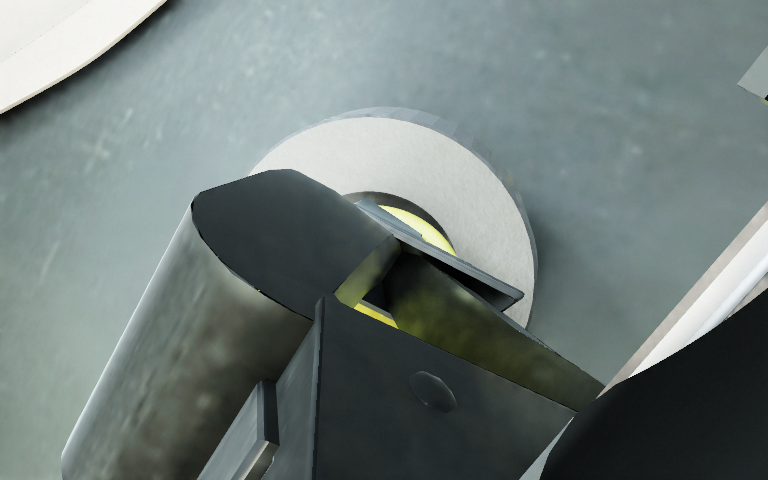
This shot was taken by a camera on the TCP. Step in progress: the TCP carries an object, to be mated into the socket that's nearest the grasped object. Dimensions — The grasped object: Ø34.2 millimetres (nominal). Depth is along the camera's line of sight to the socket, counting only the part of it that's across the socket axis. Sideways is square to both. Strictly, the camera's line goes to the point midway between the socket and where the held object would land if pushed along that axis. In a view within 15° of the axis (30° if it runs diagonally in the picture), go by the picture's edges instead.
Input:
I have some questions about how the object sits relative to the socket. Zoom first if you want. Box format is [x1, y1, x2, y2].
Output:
[210, 140, 550, 480]
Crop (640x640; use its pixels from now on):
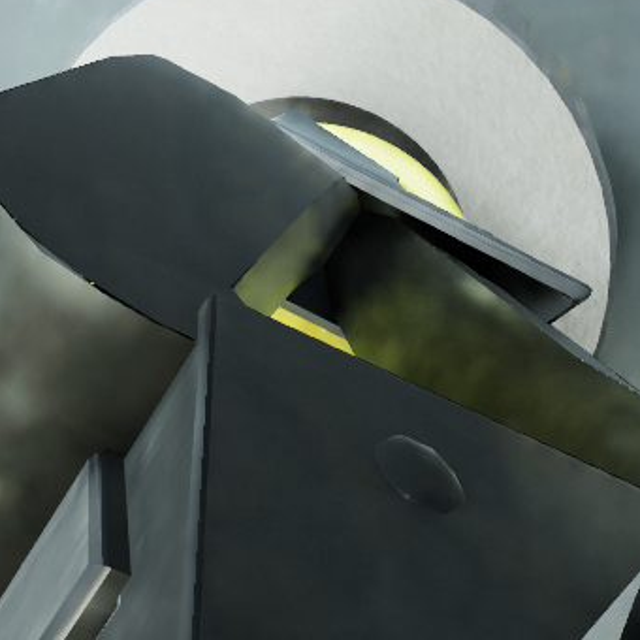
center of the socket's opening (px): (303, 261)
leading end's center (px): (317, 283)
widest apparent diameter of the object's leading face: 334 px
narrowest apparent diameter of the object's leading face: 304 px
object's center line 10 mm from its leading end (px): (294, 319)
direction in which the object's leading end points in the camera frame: [0.21, -0.28, 0.94]
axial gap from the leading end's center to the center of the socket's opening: 9.2 mm
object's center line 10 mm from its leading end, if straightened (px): (302, 315)
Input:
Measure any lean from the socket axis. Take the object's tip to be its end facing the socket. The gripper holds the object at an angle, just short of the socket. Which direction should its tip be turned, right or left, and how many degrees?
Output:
Left, 3 degrees
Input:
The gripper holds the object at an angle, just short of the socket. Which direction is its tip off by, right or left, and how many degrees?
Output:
Right, 3 degrees
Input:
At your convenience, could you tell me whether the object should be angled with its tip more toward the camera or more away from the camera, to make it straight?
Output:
Away
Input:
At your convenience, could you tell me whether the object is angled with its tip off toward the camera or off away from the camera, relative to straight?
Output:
Toward
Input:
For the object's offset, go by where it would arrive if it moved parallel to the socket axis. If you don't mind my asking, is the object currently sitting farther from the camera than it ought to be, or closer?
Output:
closer
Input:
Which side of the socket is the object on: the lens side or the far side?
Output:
the lens side
